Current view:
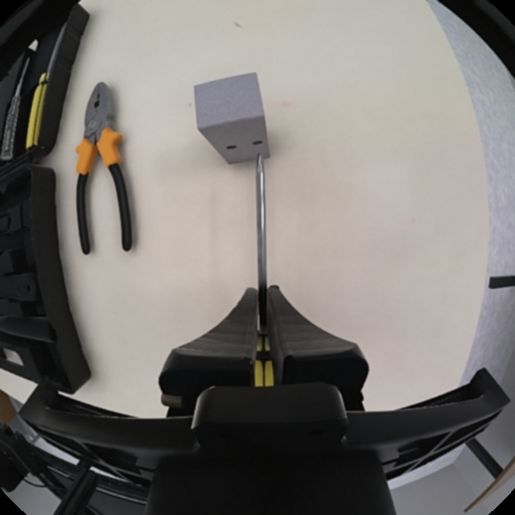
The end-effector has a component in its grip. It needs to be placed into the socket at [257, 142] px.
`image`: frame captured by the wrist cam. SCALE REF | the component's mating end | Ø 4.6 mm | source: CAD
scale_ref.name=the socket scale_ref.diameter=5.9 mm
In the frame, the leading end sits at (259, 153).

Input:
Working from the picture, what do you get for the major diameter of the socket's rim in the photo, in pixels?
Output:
11 px
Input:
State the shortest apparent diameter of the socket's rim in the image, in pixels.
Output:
4 px
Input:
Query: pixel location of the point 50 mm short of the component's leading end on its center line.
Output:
(261, 251)
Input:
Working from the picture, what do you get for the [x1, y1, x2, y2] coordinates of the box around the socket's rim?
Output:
[252, 140, 262, 144]
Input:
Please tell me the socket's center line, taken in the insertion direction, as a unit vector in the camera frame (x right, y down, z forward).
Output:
[-0.14, -0.98, -0.13]
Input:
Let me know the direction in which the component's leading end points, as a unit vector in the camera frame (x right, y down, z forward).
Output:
[-0.02, -0.99, -0.13]
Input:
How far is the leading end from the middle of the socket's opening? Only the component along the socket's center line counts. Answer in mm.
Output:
9.3 mm
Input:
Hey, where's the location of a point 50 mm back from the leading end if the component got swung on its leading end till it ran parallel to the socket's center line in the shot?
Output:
(274, 250)
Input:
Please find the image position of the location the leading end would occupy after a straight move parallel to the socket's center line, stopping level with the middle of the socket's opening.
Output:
(257, 136)
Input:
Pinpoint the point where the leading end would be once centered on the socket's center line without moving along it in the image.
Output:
(260, 158)
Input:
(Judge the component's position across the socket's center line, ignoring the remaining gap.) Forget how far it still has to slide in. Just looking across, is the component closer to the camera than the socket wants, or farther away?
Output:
closer
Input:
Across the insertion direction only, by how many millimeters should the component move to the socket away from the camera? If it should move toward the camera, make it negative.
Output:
+9.3 mm
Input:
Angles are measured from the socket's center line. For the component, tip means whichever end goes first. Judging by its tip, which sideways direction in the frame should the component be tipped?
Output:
Left
